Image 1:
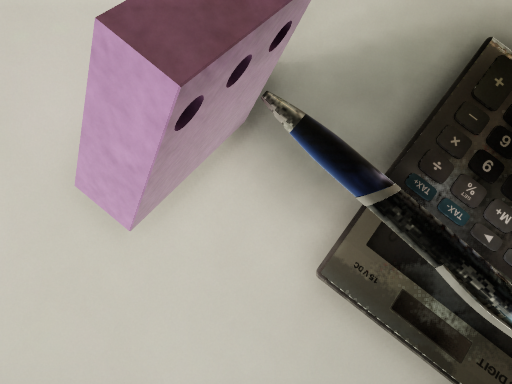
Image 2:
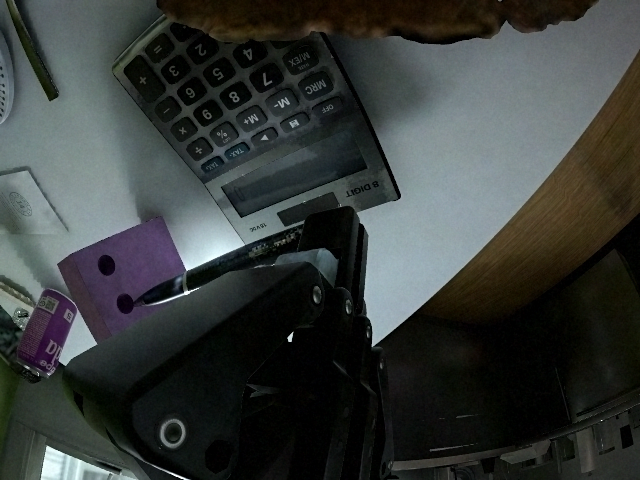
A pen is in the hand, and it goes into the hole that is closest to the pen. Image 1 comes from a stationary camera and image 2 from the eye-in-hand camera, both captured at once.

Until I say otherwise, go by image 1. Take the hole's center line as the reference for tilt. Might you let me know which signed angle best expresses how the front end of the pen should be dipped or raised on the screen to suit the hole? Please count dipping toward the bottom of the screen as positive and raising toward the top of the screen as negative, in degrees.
+2.2°

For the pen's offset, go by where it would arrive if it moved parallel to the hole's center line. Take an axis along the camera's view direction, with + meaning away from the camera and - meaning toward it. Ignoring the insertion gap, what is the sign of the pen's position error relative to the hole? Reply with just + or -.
-

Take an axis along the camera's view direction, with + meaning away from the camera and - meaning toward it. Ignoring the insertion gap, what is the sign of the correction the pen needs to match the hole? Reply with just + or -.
+

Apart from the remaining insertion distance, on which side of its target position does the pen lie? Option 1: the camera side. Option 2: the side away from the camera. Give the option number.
1

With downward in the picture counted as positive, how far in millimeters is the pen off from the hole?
+1 mm

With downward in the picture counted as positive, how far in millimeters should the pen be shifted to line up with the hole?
-1 mm

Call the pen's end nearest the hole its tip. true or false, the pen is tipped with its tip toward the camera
true

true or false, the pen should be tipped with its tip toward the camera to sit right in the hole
false
